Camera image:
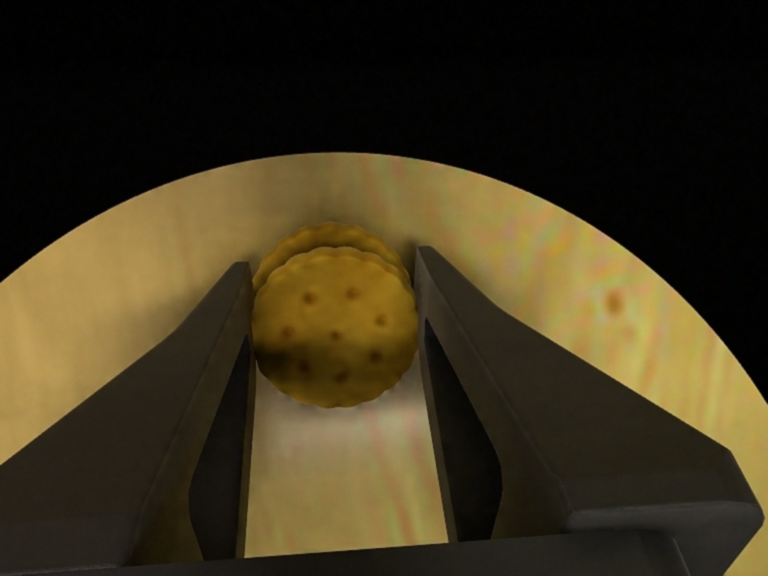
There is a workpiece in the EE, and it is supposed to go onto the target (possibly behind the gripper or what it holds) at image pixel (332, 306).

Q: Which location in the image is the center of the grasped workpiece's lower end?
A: (335, 323)
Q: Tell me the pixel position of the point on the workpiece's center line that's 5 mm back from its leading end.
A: (337, 334)
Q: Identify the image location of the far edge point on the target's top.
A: (341, 381)
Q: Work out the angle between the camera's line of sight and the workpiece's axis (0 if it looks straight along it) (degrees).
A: 25°
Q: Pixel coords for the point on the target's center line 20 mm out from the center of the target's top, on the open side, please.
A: (336, 338)
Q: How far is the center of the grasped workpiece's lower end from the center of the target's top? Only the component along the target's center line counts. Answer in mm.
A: 3.7 mm
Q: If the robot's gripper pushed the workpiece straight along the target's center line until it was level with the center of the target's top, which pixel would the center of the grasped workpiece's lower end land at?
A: (335, 318)
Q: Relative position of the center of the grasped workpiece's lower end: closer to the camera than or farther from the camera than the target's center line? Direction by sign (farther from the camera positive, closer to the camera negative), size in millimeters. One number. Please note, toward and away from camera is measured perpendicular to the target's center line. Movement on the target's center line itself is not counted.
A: +2.6
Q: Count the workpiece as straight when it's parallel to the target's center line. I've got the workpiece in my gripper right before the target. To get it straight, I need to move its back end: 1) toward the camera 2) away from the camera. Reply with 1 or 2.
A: 1
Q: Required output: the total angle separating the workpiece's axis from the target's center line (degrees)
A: 6°
